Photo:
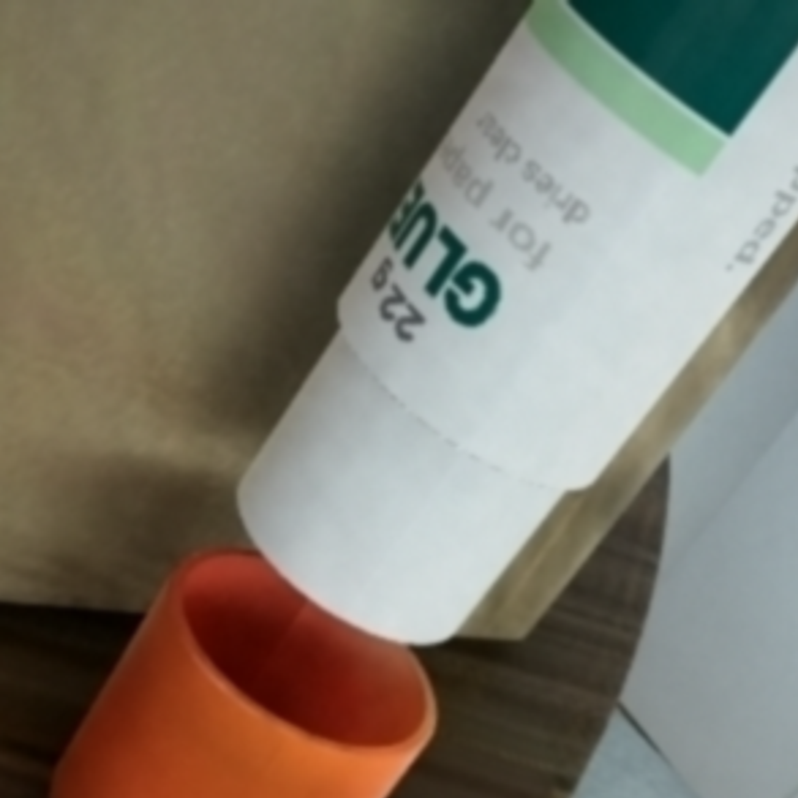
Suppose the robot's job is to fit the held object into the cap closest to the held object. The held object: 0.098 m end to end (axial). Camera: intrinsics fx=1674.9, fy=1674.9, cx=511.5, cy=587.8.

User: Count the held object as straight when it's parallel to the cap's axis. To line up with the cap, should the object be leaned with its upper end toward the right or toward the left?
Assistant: Its upper end should be leaned toward the left.
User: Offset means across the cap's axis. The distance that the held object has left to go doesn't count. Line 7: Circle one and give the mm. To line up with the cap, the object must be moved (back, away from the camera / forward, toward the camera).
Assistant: Forward, toward the camera, 8 mm
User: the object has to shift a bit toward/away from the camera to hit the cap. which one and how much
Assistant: toward, 8 mm
